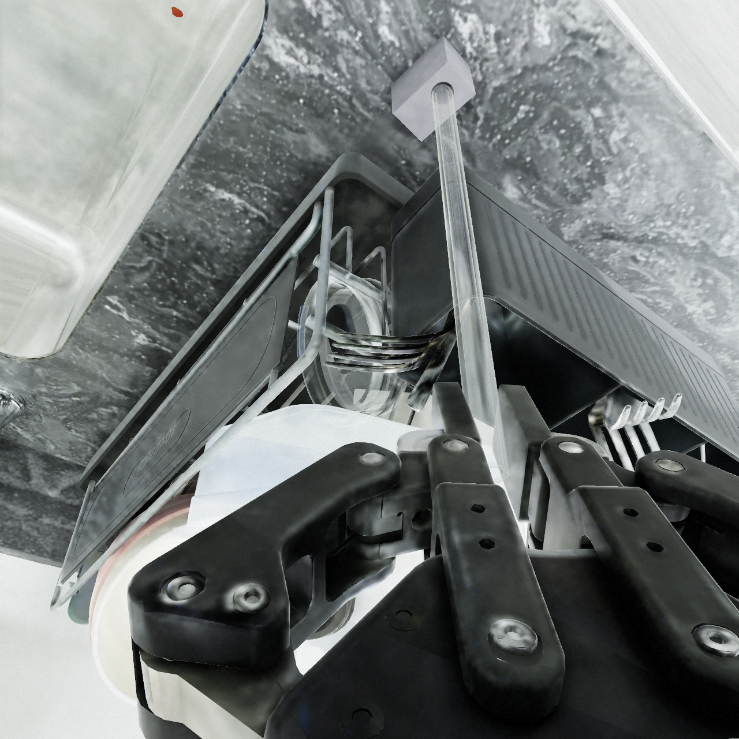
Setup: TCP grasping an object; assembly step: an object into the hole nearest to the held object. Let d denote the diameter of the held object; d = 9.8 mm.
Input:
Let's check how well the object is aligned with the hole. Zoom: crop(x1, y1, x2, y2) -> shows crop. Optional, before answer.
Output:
crop(390, 60, 490, 160)
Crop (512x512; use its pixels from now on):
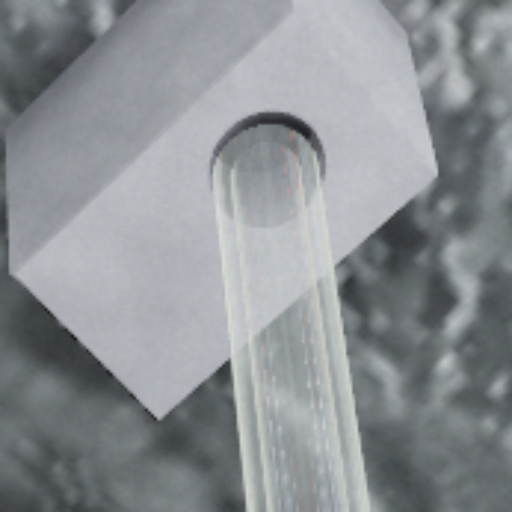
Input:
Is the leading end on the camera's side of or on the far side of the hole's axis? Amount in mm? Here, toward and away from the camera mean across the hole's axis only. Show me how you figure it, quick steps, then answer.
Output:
Leading end at [265, 177], hole at [267, 170]
Gap along the axis ≈ 10.4 mm
Pushed straight in, it lands at [257, 127]
Its miss has a component of 44.2 px towards the camera
Scale that way ≈ 10.29 px/mm
Offset = 44.2 / 10.29 = 4.3 mm
=> 4.3 mm to the camera's side
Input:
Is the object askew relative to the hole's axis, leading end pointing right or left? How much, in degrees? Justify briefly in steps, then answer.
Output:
Leading end at [265, 177]
50 mm back along its center line: [301, 460]
If it were straight, that would be at [306, 453]
The difference has a component of 6.2 px left
At about 12.27 px/mm, that's 6.2 / 12.27 = 0.5 mm
Its rear end leans asin(0.5 / 50) = 1° that way, so its leading end points right
=> 1 degree right
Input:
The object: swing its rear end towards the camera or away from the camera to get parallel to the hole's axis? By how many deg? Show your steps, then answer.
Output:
Leading end at [265, 177]
50 mm back along its center line: [301, 460]
If it were straight, that would be at [306, 453]
The difference has a component of 5.8 px away from the camera
At about 11.03 px/mm, that's 5.8 / 11.03 = 0.5 mm
Its rear end leans asin(0.5 / 50) = 1° that way, so its leading end points towards the camera
=> 1 degree towards
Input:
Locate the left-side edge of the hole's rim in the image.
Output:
[209, 184]
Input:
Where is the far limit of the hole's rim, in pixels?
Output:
[275, 226]
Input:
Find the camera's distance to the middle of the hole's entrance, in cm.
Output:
33.0 cm
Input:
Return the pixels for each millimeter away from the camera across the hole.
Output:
10.2
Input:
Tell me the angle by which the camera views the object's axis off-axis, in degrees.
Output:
26
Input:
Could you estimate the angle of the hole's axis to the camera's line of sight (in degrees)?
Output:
25
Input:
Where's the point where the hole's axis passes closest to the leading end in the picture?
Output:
[274, 220]
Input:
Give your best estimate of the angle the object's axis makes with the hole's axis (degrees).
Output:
1
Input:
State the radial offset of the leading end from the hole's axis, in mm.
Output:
4.3
